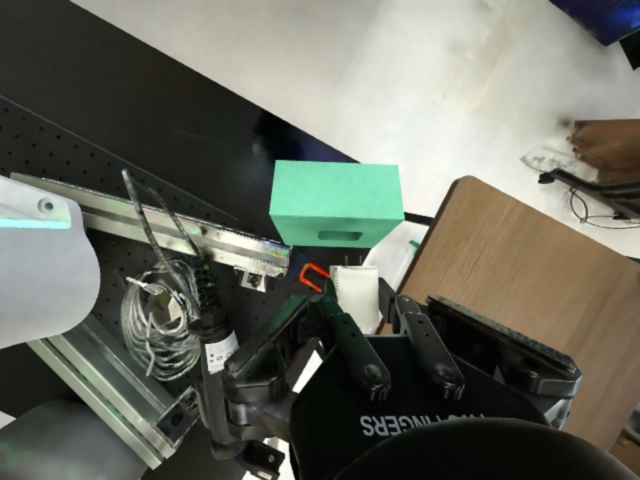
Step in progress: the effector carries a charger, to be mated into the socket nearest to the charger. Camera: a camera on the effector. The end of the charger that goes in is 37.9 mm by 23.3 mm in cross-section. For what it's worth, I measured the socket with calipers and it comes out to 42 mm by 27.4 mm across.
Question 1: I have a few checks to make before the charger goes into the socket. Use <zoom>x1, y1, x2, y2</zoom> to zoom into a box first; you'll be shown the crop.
<zoom>250, 180, 430, 360</zoom>
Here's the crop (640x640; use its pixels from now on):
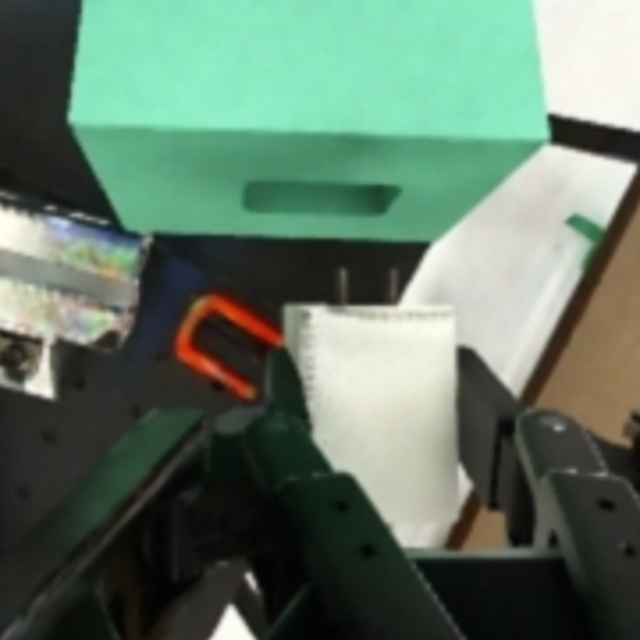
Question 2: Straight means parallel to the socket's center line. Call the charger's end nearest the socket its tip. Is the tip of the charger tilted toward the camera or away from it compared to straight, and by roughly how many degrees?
Toward the camera, 11°
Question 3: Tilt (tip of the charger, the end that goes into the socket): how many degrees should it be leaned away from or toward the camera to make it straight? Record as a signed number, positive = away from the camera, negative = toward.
11°
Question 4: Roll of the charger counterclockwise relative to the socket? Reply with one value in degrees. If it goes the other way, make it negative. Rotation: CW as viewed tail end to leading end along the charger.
-7
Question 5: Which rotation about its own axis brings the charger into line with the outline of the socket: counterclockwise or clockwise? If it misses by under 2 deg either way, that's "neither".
Counterclockwise
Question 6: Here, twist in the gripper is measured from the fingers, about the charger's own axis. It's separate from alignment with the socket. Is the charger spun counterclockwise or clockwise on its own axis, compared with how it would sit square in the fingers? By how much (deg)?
Clockwise, 6 deg
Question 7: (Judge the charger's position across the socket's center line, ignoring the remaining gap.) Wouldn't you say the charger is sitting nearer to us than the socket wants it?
Yes
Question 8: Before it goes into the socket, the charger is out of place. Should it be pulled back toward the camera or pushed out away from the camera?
Pushed out
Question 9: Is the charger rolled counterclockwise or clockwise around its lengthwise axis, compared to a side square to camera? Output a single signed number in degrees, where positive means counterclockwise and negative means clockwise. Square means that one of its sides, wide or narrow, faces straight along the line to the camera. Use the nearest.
-18
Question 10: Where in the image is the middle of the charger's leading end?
(365, 269)
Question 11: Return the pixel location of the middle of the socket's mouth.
(318, 199)
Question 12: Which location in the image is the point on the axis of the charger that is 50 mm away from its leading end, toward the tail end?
(368, 481)
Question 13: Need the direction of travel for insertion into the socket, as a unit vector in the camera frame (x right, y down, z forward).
[0.03, -0.95, 0.31]
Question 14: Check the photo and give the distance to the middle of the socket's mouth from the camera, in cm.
18.5 cm
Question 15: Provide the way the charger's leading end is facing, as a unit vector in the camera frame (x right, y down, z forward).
[0.01, -0.99, 0.13]
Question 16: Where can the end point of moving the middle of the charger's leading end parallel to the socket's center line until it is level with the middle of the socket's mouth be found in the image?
(363, 181)
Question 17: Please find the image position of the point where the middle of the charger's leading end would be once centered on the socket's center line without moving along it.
(318, 281)
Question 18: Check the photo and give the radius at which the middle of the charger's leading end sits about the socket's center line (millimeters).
18.1 mm
